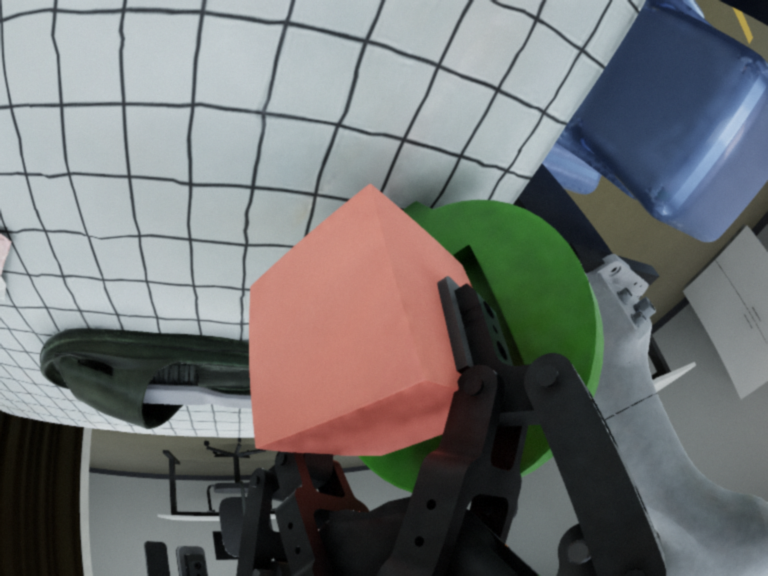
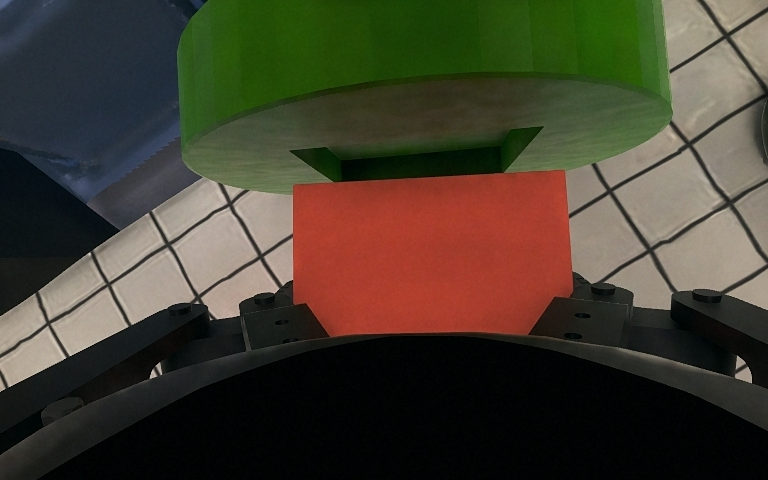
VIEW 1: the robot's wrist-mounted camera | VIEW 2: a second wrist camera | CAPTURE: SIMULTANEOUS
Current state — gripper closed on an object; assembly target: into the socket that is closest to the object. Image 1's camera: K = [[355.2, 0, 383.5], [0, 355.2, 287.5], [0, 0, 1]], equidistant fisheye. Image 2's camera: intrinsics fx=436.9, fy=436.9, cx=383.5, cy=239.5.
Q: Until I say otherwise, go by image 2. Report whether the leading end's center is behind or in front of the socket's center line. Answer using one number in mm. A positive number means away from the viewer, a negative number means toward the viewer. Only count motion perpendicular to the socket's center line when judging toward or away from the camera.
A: -15.8
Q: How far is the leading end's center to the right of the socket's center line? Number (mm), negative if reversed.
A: 2.0
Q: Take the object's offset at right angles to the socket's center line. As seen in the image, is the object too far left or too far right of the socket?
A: Too far right
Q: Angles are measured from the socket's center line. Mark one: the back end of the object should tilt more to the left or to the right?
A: right
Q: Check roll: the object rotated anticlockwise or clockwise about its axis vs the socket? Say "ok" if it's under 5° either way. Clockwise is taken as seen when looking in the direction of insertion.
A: ok
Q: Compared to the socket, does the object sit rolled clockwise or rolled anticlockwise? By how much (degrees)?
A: 1° clockwise
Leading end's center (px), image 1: (424, 361)
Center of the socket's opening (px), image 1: (435, 336)
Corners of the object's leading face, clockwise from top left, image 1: (357, 328), (464, 263), (518, 404), (382, 456)
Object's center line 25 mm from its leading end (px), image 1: (390, 349)
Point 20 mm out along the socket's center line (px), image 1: (411, 326)
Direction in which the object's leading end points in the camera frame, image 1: [0.62, 0.35, 0.70]
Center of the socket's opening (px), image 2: (417, 164)
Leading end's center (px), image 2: (425, 195)
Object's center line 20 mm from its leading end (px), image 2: (427, 256)
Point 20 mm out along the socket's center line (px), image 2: (421, 219)
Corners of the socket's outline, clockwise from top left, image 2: (288, 150), (544, 125), (502, 174), (341, 188)
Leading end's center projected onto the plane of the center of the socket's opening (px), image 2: (422, 154)
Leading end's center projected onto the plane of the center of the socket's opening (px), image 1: (440, 366)
